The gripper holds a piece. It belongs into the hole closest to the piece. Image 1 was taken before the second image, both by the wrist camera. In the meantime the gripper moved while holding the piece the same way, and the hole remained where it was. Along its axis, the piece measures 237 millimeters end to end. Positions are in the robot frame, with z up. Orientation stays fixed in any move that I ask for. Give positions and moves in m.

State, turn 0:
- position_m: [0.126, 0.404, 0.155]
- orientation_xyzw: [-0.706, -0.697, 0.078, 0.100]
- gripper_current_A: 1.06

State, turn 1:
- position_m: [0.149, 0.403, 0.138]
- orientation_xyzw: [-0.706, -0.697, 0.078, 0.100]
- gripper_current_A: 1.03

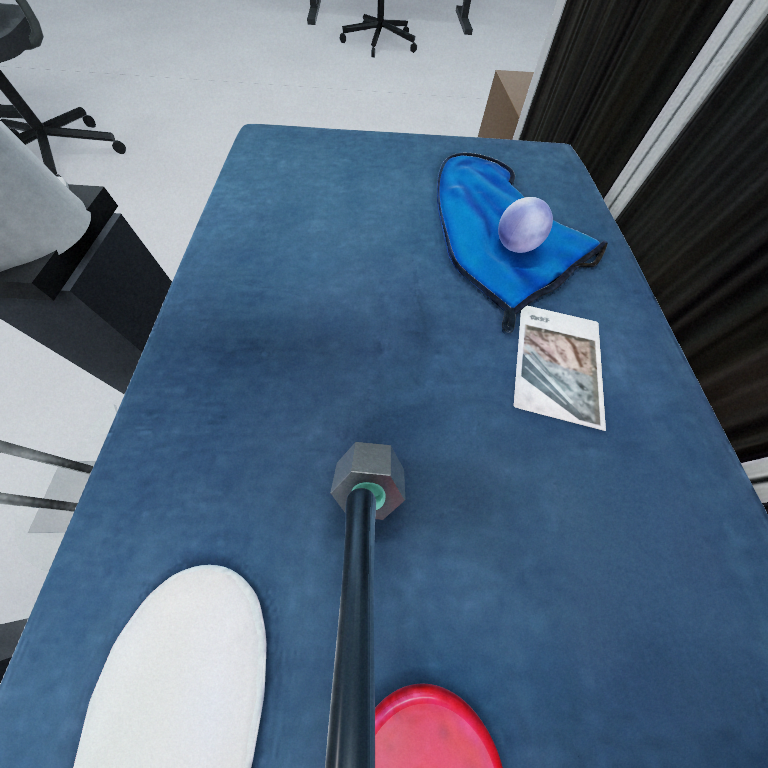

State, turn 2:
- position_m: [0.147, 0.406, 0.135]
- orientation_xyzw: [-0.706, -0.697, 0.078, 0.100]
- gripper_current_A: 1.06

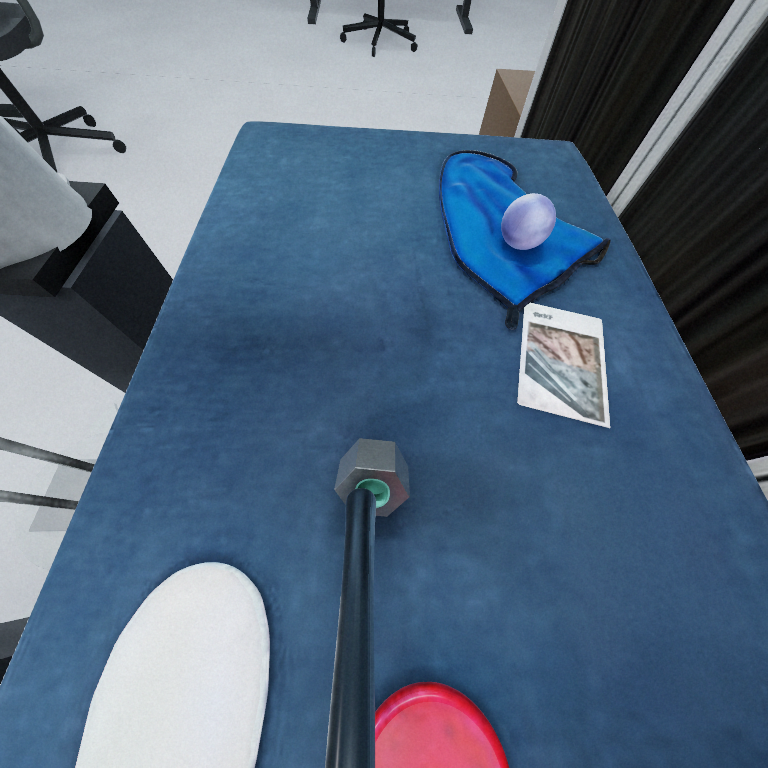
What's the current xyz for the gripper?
[0.147, 0.406, 0.135]

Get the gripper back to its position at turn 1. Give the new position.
[0.149, 0.403, 0.138]
